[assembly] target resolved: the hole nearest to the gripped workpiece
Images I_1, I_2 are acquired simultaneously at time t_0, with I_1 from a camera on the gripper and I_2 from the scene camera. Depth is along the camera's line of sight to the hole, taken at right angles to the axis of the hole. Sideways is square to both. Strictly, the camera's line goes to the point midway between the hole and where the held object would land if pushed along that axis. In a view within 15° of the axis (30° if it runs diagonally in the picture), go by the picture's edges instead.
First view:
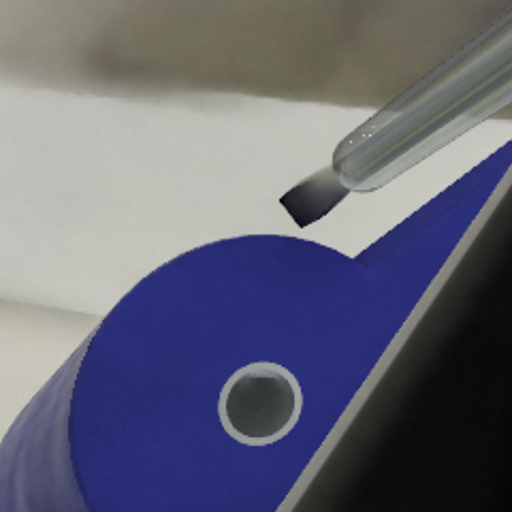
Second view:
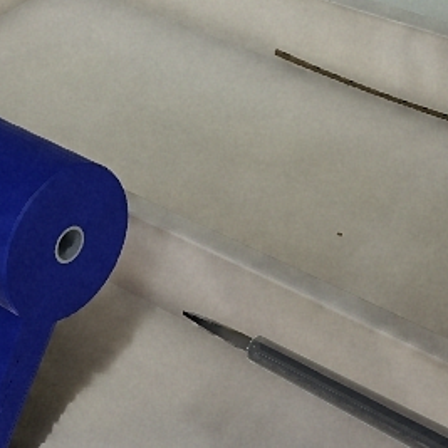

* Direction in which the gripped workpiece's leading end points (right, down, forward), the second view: [-0.70, -0.24, 0.68]
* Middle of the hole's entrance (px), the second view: (69, 244)
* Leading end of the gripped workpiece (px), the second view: (188, 313)
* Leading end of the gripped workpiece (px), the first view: (292, 212)

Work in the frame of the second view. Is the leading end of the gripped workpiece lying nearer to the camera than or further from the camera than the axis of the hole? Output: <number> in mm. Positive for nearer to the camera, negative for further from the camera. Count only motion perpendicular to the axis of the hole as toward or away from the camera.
-10.0
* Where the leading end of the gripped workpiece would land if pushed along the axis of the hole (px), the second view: (100, 266)

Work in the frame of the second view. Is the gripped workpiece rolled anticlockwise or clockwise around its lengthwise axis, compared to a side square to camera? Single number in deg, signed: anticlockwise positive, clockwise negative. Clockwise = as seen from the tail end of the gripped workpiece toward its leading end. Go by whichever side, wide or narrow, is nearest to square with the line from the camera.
12

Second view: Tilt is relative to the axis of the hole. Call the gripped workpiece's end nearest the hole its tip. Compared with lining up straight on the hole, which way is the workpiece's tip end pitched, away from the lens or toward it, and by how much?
Away from the lens, 4°

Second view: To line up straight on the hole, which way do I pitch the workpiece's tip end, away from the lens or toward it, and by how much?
Toward the lens, 4°
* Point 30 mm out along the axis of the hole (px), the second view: (207, 317)
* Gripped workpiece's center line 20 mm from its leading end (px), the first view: (390, 142)
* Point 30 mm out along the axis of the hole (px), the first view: (388, 300)
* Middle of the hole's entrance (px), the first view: (260, 403)
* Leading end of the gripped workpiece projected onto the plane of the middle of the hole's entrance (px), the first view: (216, 287)
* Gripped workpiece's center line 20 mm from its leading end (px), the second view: (282, 362)

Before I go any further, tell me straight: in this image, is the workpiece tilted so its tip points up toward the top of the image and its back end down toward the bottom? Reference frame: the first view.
Yes

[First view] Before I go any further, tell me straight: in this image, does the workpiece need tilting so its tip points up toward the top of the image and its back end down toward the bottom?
No

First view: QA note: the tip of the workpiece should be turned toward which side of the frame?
Right
